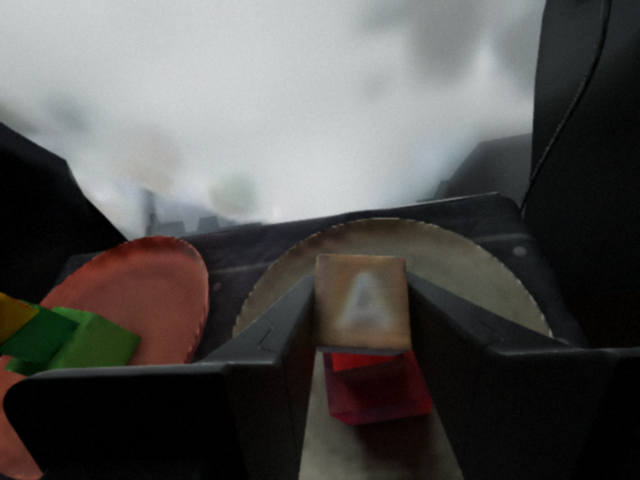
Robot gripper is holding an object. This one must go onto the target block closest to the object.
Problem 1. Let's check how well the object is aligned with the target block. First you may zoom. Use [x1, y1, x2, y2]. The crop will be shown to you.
[270, 260, 430, 420]
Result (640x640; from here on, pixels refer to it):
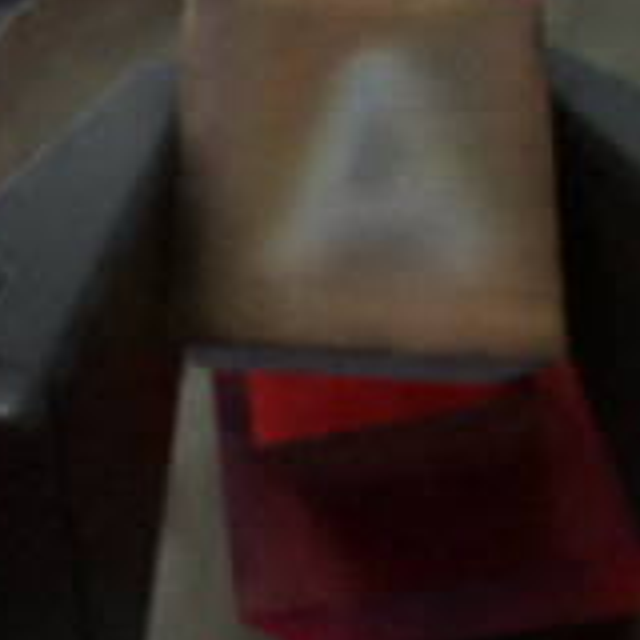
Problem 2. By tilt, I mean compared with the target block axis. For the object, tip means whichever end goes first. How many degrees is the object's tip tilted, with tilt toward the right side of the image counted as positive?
-7°
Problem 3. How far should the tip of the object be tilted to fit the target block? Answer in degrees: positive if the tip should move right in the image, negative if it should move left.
+7°
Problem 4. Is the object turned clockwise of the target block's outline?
Yes.
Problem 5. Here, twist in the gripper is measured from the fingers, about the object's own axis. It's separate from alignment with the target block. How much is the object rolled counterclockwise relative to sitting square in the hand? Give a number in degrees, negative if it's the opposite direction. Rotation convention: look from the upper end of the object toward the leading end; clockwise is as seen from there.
-5
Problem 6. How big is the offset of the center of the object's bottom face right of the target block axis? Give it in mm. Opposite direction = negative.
0.1
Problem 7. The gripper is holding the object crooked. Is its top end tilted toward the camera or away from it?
toward
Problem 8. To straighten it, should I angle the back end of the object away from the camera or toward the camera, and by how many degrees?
Away from the camera, 16 degrees
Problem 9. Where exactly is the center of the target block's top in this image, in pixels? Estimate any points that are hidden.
(366, 281)
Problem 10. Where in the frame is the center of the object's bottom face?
(343, 220)
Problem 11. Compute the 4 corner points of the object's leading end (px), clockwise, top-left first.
(205, 74), (484, 85), (498, 386), (188, 368)
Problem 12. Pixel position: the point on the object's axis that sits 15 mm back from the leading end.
(352, 189)
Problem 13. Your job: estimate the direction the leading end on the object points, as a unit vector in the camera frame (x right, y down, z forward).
[0.06, 0.42, 0.91]
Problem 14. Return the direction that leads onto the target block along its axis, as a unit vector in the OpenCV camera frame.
[0.25, 0.60, 0.76]
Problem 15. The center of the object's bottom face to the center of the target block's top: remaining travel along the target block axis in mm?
16.9 mm
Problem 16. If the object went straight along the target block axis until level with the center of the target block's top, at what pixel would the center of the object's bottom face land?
(367, 281)
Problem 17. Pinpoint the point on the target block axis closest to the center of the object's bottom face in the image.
(341, 220)
